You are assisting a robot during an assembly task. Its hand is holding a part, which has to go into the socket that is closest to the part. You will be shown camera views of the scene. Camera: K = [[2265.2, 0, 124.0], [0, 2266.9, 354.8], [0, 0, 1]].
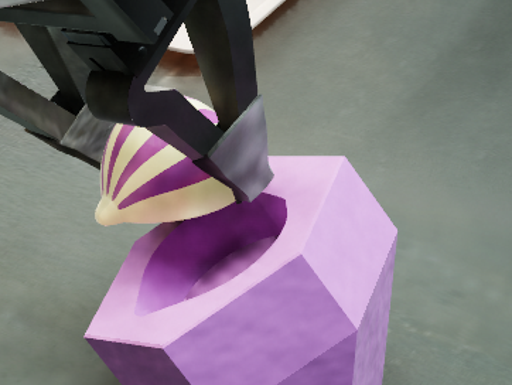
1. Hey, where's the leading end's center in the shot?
[179, 190]
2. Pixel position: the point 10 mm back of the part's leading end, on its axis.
[170, 161]
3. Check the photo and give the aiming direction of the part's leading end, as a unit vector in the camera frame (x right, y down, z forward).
[0.27, 0.86, 0.44]
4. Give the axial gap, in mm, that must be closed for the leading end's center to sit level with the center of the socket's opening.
9.3 mm
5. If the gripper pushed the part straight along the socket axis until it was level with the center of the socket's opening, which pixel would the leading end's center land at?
[196, 212]
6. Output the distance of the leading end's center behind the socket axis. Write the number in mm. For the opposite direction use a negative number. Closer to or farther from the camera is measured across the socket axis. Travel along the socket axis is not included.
30.3
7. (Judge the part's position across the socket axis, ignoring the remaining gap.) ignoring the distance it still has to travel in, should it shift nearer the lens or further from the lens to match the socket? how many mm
nearer the lens, 30.3 mm
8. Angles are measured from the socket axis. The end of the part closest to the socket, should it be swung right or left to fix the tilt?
It should be swung right.
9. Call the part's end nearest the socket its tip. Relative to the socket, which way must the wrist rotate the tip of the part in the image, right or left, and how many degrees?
Right, 19 degrees
